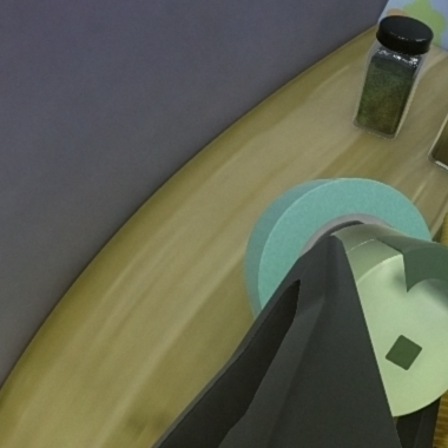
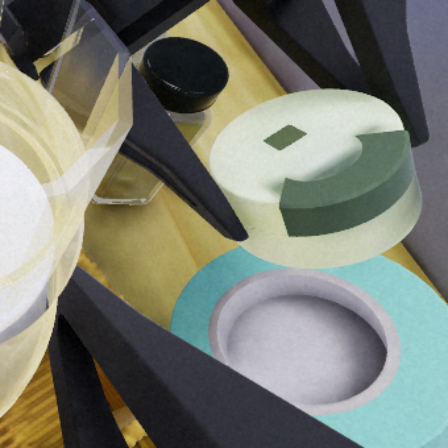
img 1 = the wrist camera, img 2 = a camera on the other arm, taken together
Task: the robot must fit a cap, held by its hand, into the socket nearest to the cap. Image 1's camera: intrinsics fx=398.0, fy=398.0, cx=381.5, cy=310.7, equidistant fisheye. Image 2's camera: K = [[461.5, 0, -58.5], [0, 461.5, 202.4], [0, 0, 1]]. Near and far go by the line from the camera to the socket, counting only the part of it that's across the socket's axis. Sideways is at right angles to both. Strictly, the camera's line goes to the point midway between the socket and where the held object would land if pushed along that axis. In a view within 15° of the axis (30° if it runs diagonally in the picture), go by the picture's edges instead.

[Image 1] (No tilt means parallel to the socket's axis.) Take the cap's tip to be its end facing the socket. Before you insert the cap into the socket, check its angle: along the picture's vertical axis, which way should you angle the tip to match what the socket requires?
Down

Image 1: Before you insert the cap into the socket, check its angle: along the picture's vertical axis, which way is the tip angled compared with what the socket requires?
Up

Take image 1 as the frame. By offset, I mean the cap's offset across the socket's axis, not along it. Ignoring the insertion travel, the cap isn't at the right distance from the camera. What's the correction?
Move it farther from the camera.

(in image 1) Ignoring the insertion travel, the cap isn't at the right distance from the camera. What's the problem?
It's too close to the camera.
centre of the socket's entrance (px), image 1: [355, 277]
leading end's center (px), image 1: [363, 303]
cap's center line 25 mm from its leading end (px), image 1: [404, 334]
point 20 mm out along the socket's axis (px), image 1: [376, 287]
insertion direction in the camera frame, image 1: [-0.49, -0.28, 0.82]
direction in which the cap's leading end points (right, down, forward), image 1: [-0.45, -0.33, 0.83]
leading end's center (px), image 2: [312, 204]
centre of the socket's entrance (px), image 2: [293, 334]
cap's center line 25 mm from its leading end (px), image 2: [296, 151]
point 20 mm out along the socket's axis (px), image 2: [284, 311]
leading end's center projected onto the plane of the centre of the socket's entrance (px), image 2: [332, 285]
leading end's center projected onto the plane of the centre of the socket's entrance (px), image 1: [305, 269]
